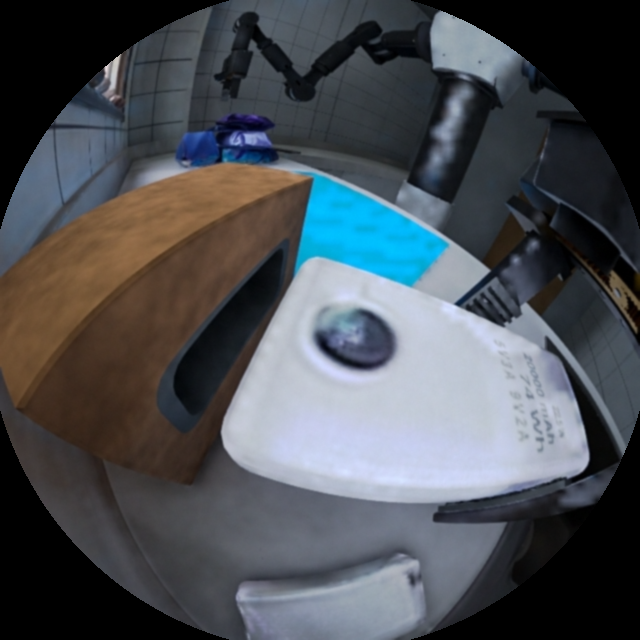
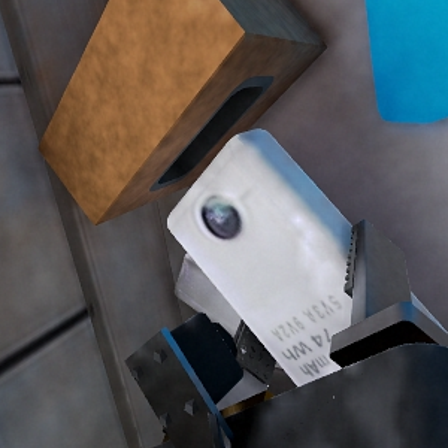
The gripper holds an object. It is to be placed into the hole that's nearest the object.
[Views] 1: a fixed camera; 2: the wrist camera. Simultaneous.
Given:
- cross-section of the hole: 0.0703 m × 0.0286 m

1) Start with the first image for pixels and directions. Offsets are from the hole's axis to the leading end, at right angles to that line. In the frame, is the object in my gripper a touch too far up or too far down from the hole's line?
down

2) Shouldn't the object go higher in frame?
Yes

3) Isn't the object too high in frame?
No

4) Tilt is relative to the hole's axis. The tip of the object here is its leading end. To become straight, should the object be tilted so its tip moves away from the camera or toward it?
It should be tilted so its tip moves away from the camera.

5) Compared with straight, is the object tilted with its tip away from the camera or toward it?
It's tilted with its tip toward the camera.

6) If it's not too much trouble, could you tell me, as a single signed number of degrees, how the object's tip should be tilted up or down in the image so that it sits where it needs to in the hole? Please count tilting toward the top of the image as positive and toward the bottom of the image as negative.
+3°

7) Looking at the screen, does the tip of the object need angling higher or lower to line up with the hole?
Higher

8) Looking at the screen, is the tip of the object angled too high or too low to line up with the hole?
Too low

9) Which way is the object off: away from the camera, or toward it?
toward

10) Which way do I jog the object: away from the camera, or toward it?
away

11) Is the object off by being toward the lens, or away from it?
Toward the lens, 10.2 mm.
